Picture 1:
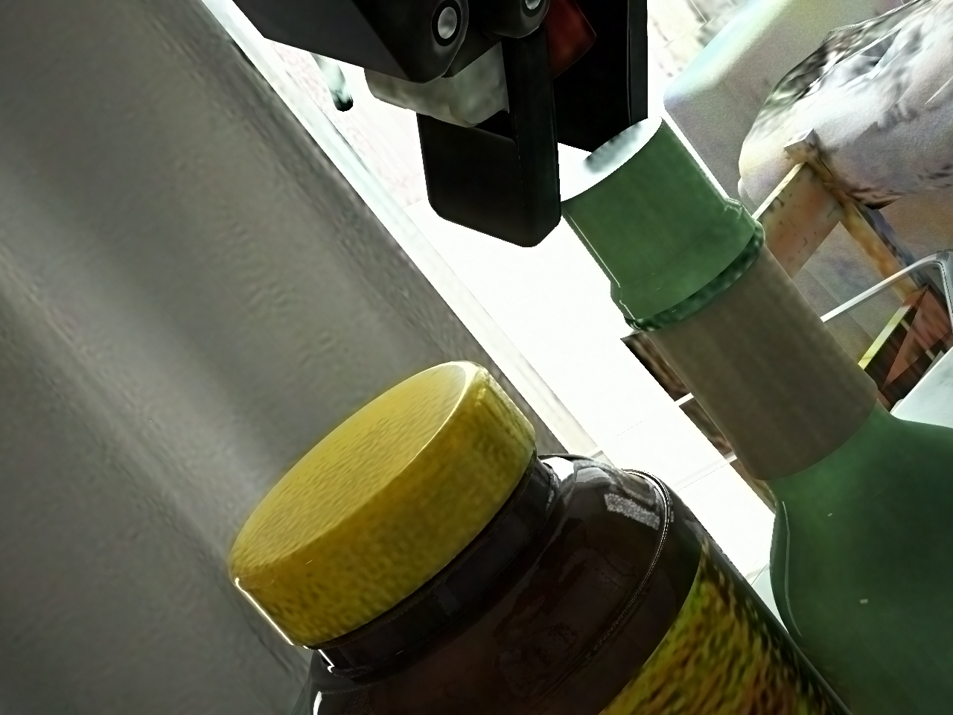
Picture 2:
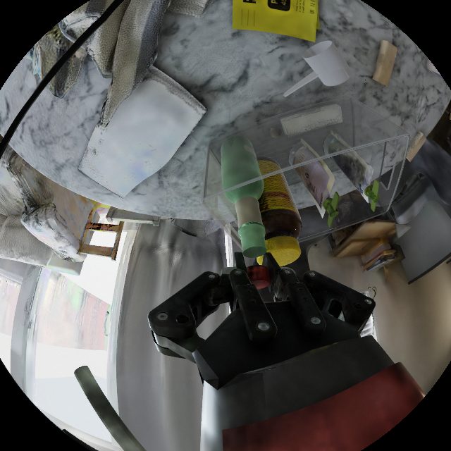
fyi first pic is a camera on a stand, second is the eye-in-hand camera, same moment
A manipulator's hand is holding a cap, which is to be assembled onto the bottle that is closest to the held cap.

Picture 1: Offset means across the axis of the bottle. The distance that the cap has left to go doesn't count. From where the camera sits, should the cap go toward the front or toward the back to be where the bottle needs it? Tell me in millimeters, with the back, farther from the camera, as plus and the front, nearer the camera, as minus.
-4 mm
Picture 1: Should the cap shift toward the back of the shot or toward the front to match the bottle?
Toward the front
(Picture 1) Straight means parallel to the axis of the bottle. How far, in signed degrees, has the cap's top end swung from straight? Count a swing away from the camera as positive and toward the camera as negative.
-2°
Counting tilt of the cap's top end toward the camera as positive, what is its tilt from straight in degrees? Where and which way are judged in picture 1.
2°
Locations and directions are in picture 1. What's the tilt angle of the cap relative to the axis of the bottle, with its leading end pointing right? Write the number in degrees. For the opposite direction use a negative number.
-4
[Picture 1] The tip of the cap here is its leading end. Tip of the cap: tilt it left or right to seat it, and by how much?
Right by 4°
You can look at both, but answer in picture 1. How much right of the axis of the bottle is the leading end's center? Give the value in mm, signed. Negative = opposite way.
-1
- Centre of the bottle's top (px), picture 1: [605, 158]
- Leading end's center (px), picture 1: [534, 77]
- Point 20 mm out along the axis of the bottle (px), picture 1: [528, 56]
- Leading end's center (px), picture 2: [254, 271]
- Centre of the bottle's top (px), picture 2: [254, 252]
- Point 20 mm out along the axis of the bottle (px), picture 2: [257, 273]
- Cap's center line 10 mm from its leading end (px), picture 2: [255, 281]
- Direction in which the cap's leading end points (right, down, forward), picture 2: [-0.02, -0.76, 0.65]
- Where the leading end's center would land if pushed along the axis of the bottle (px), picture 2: [252, 254]
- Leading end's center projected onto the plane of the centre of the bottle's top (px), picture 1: [596, 160]
